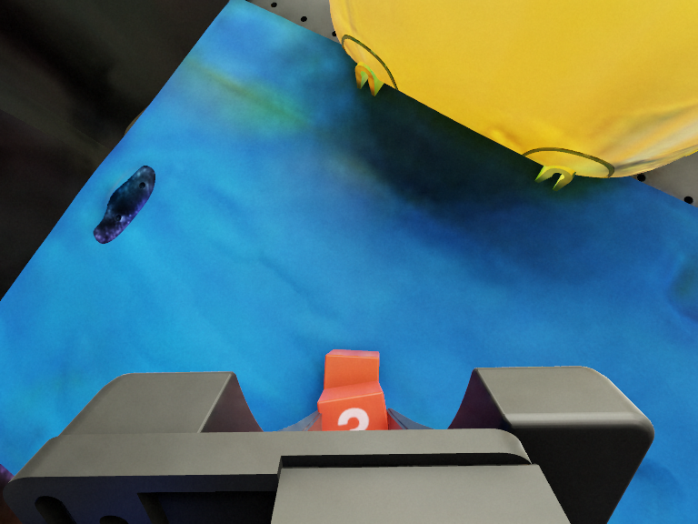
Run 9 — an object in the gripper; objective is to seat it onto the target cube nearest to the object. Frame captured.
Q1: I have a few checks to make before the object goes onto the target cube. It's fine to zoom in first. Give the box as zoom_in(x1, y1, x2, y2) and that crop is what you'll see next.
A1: zoom_in(250, 294, 480, 524)
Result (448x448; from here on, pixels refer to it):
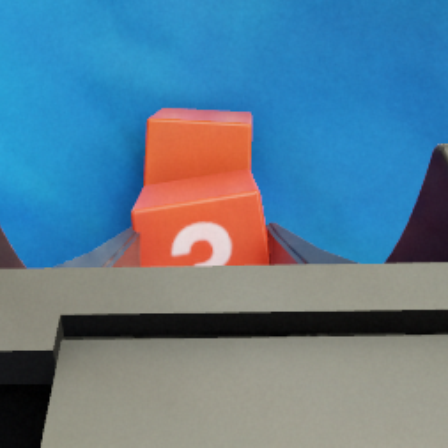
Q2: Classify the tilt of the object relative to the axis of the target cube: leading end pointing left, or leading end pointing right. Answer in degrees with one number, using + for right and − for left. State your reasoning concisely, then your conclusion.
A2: Leading end at (204,234)
20 mm back along its center line: (205,257)
If it were straight, that would be at (198,260)
The difference has a component of 6.6 px right
At about 4.22 px/mm, that's 6.6 / 4.22 = 1.6 mm
Its back end leans asin(1.6 / 20) = 5° that way, so its leading end points left
So: -5
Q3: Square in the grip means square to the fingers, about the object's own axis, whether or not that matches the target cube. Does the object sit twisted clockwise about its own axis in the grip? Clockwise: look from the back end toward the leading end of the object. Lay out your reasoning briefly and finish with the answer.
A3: Across its leading end, its midline runs from (150,243) to (259,225)
Square in the fingers, that would run from (149,235) to (260,233)
So it's rolled about 8° counterclockwise
So: no
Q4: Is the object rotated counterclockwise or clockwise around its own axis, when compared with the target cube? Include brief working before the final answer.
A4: Across its leading end, its midline runs from (150,243) to (259,225)
Matched to the target cube, that would run from (149,231) to (260,237)
So it's rolled about 11° counterclockwise
So: counterclockwise
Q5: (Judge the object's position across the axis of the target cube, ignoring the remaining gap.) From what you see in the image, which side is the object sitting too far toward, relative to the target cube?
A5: The right
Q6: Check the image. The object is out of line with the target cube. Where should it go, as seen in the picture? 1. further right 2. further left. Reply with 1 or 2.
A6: 2
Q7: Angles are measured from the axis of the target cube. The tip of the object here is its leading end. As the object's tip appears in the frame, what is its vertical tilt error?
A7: Tip tilted down
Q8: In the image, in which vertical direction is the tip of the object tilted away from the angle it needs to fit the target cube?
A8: Down
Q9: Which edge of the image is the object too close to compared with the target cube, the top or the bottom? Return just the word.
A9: bottom
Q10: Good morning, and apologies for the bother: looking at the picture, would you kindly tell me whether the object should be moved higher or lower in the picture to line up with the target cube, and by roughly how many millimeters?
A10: Higher, by 14.3 mm
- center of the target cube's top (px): (196,176)
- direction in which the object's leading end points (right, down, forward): [0.02, 0.20, 0.98]
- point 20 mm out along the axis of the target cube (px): (189,193)
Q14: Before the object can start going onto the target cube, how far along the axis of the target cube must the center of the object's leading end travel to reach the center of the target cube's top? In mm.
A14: Hard to tell when looking along the axis: probably 0 to 11 mm. A side view would settle it.
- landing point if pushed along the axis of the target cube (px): (205,232)
